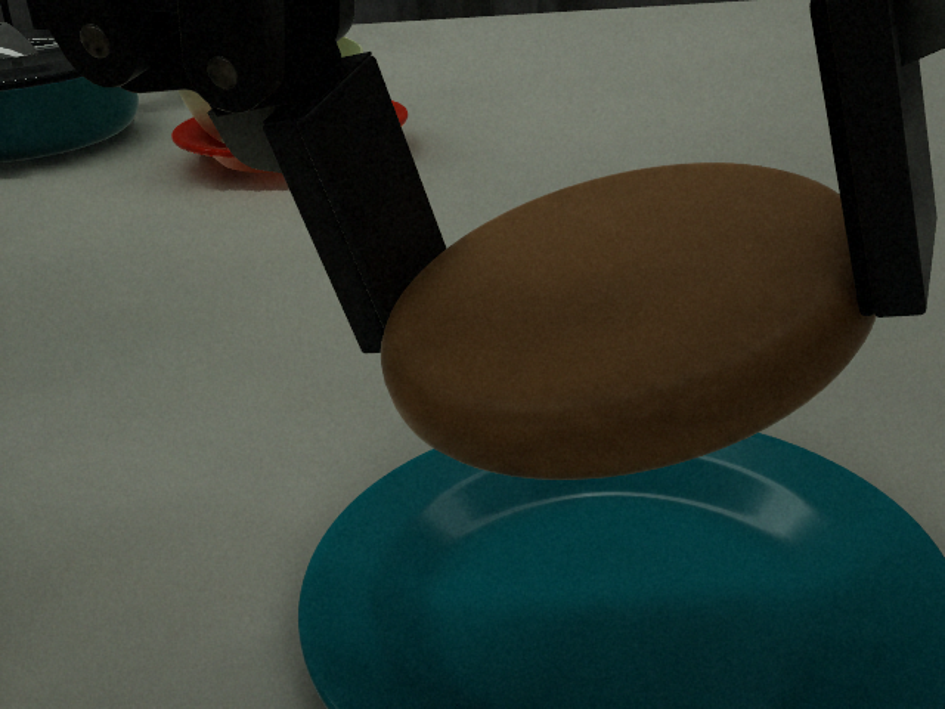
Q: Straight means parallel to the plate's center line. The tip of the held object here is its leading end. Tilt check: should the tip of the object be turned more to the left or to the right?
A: left
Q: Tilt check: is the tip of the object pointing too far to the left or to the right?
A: right
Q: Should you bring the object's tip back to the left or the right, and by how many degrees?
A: The left, 13°
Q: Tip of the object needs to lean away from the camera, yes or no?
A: No
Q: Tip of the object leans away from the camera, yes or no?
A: Yes
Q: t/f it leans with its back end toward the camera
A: true
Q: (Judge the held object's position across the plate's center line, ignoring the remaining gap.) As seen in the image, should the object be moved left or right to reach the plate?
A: Left
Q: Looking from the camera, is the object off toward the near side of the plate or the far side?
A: Near side
